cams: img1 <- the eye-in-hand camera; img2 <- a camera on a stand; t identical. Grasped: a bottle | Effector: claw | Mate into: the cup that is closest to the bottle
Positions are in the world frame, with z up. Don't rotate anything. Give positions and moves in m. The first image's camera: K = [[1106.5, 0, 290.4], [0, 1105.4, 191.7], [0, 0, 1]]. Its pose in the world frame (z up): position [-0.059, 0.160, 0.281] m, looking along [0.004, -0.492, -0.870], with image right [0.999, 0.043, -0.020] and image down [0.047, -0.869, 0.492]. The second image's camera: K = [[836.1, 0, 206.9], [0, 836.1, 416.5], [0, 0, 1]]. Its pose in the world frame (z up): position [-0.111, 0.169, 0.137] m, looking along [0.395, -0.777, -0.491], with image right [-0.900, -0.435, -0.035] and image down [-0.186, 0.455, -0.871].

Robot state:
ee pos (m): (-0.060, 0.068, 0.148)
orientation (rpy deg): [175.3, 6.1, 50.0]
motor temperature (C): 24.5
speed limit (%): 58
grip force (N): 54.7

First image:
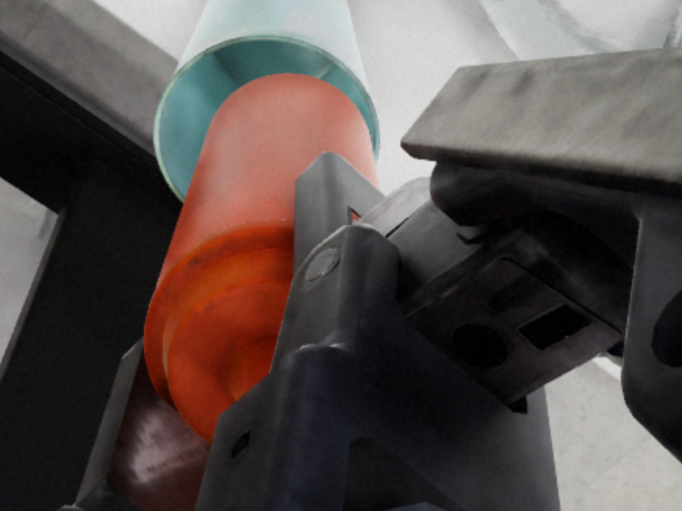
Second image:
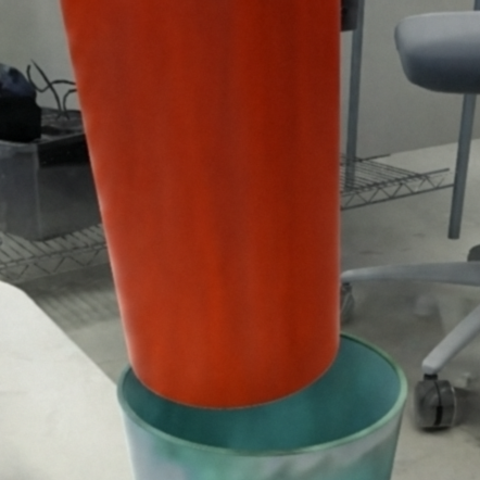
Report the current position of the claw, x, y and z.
(-0.060, 0.068, 0.148)
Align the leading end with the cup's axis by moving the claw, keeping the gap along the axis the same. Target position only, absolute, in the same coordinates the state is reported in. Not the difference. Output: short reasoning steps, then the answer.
Now at (-0.060, 0.068, 0.148)
Move by (-0.005, 0.000, 0.000)
x: -0.060 - 0.005 = -0.065
y: 0.068 + 0.000 = 0.068
z: 0.148 + 0.000 = 0.148
Answer: (-0.065, 0.068, 0.148)
